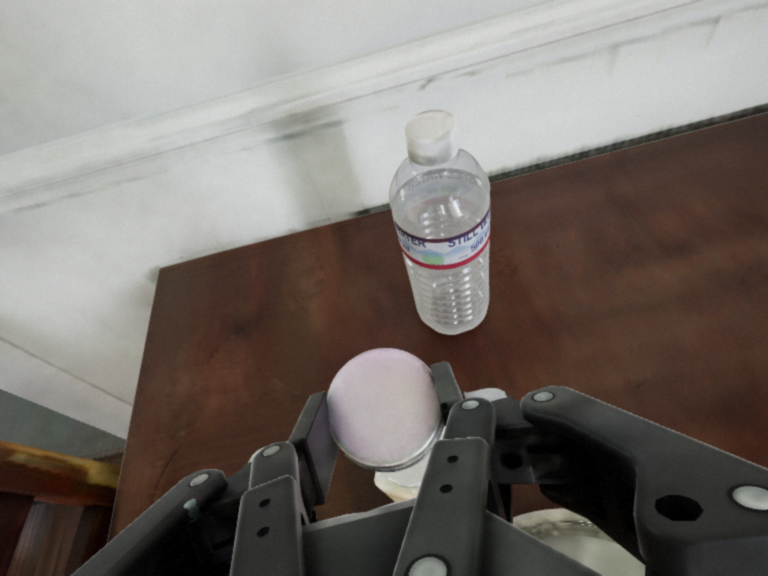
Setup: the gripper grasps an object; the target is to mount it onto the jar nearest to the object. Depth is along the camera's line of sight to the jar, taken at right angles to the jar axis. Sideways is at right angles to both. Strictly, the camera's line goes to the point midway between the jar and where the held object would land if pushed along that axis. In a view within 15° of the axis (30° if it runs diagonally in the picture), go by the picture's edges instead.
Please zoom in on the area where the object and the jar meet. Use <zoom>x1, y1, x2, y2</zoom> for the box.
<zoom>340, 330, 570, 560</zoom>
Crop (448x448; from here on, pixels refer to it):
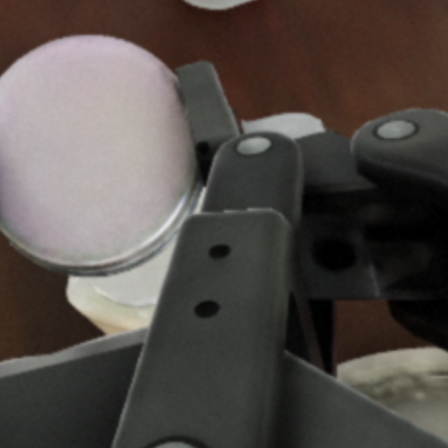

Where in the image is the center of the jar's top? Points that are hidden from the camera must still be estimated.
(133, 224)

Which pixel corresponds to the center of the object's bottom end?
(91, 155)

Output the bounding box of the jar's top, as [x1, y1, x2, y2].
[65, 155, 203, 300]

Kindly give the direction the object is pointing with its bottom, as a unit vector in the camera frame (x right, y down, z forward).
[0.17, 0.46, 0.87]

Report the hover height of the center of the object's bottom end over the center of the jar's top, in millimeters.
78

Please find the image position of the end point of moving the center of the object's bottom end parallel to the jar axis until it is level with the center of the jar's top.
(146, 250)

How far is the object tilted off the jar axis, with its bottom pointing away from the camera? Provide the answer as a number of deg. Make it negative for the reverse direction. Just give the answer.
7

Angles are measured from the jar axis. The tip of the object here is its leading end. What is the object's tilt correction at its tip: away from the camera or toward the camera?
The tip needs 7° toward the camera.

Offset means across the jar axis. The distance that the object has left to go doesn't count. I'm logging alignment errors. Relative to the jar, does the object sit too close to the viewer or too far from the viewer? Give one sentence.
It sits too close to the viewer.

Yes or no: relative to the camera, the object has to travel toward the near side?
No
